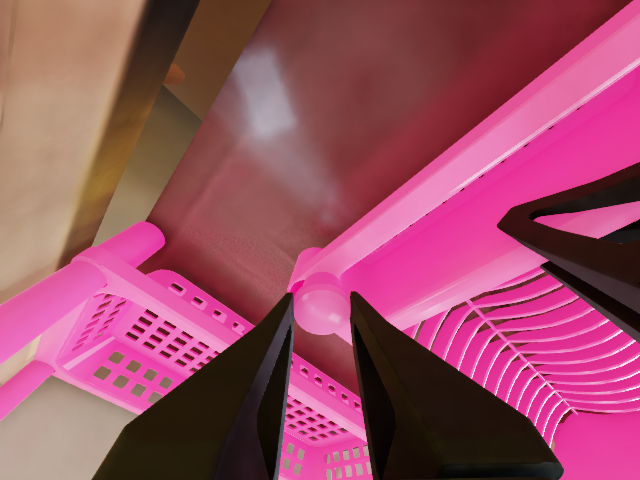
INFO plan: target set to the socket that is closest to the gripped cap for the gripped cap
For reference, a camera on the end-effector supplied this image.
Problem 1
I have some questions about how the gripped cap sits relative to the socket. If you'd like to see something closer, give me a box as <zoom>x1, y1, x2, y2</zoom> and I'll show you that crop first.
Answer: <zoom>280, 230, 390, 340</zoom>
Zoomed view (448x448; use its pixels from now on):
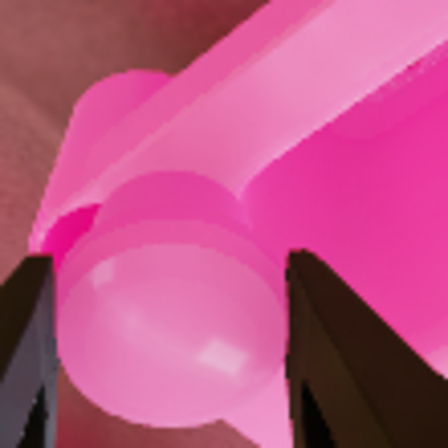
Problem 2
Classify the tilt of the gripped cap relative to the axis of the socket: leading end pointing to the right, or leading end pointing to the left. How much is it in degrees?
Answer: left, 5°
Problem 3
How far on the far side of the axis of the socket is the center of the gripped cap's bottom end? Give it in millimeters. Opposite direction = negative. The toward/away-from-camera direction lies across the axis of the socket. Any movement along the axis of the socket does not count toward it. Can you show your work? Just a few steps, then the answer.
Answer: Leading end at (171, 240), socket at (119, 264)
Gap along the axis ≈ 5.6 mm
Pushed straight in, it lands at (176, 212)
Its miss has a component of 62.3 px nearer to the camera
Scale that way ≈ 5.09 px/mm
Offset = 62.3 / 5.09 = 12.2 mm
Answer: -12.2
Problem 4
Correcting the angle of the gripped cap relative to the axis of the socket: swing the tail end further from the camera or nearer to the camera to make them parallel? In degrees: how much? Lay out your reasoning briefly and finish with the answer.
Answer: If it were straight, the gripped cap would be seen about 44° from end-on
It's seen about 35° from end-on
Its tail end leans 44 - 35 = 9° nearer to the camera, so its leading end points further from the camera
Answer: further, 9°
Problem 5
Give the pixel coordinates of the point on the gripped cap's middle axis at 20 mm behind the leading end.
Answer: (171, 339)
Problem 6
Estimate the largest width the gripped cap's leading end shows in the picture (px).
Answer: 162 px
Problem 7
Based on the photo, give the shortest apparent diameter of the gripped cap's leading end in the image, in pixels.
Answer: 135 px
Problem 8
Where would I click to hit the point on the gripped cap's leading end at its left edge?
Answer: (91, 228)
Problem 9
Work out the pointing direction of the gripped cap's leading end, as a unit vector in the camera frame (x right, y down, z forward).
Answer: [0.01, -0.39, 0.92]
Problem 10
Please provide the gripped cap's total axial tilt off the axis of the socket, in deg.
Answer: 11°
